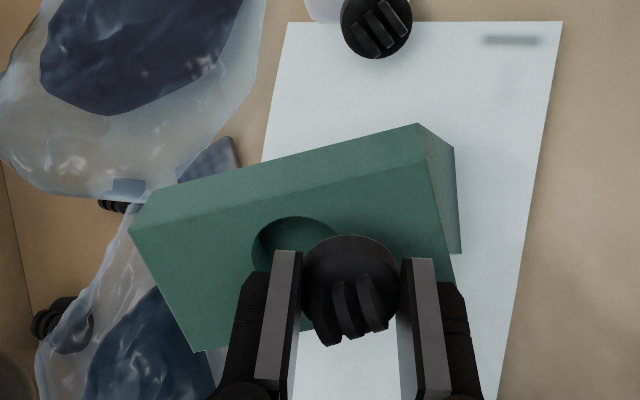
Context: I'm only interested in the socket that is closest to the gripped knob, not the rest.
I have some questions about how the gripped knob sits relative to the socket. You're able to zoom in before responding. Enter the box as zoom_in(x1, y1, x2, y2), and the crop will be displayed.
zoom_in(70, 30, 440, 400)
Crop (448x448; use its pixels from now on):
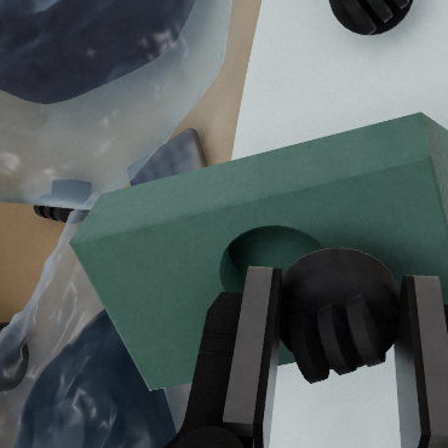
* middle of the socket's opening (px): (277, 275)
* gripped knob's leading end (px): (338, 297)
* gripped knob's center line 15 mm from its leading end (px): (337, 342)
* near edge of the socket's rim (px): (280, 225)
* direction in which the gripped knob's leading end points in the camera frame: [0.05, -0.50, 0.87]
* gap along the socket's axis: 0.0119 m
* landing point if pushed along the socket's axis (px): (338, 266)
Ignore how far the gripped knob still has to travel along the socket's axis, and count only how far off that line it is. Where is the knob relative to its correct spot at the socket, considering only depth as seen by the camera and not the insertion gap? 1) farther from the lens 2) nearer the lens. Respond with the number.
2
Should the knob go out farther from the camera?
Yes
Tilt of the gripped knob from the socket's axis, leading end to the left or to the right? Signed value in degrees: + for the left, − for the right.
1
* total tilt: 1°
